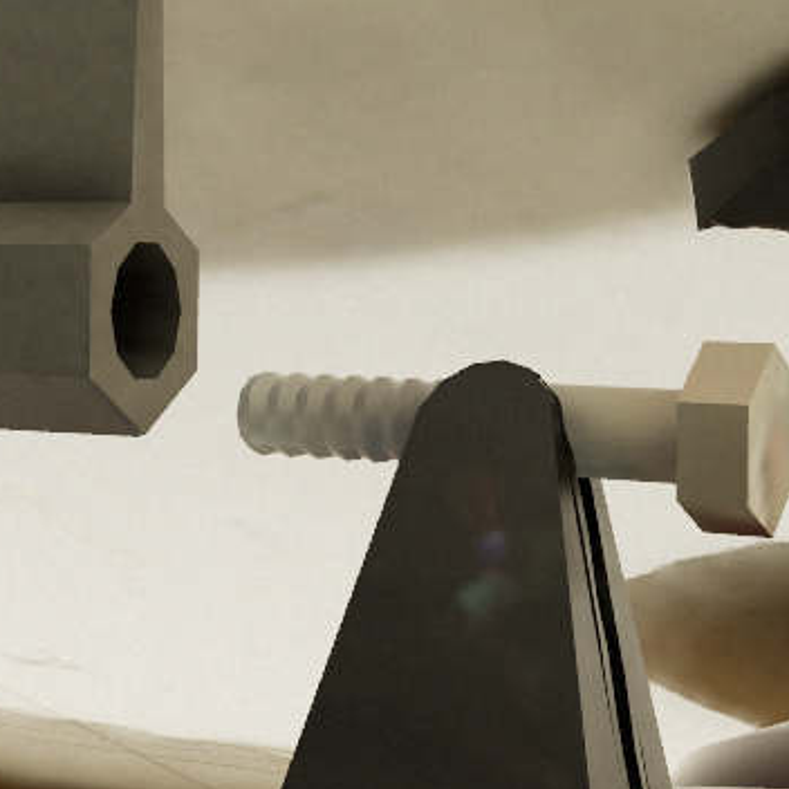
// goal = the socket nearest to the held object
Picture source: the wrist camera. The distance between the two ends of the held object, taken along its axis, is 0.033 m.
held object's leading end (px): (255, 412)
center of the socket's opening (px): (146, 311)
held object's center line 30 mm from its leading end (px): (712, 438)
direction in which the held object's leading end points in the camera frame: [-0.86, -0.06, 0.51]
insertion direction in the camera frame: [-0.89, -0.05, 0.45]
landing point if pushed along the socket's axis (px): (143, 407)
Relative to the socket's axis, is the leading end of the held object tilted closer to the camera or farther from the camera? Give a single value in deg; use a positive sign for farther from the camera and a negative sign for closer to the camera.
4
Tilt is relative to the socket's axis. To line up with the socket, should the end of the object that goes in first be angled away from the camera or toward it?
toward
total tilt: 4°
